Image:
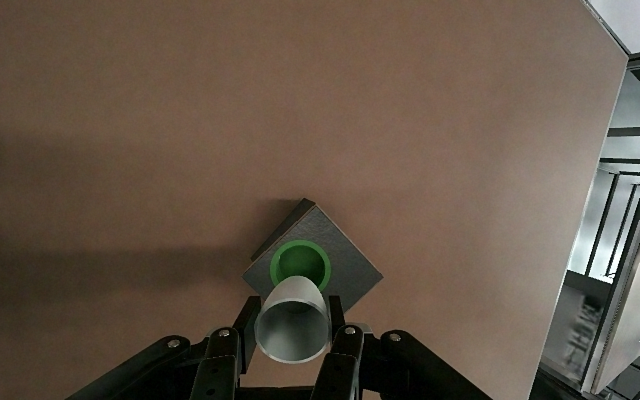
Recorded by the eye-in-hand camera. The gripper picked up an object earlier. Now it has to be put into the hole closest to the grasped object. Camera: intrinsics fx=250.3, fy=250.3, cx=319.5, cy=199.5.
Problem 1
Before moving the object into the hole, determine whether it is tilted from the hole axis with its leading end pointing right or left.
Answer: left
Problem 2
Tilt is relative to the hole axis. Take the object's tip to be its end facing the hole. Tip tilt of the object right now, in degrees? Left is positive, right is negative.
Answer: +2°
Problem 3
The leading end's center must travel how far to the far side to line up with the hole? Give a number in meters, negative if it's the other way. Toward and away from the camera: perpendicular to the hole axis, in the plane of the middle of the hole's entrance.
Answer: -0.0043
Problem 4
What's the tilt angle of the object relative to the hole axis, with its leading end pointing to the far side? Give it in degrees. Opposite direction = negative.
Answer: -12
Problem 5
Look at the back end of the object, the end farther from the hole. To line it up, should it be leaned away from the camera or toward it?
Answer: Toward it
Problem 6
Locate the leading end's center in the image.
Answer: (297, 292)
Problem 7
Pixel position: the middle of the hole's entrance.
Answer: (300, 269)
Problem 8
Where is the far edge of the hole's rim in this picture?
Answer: (296, 294)
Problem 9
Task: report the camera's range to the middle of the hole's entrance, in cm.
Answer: 21.8 cm
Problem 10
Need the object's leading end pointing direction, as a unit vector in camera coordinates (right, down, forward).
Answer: [-0.02, -0.24, 0.97]
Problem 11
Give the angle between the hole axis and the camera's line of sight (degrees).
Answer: 18
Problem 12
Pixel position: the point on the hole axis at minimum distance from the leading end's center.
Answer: (297, 286)
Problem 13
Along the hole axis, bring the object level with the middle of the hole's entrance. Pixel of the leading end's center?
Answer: (300, 275)
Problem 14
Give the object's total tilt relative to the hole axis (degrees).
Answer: 12
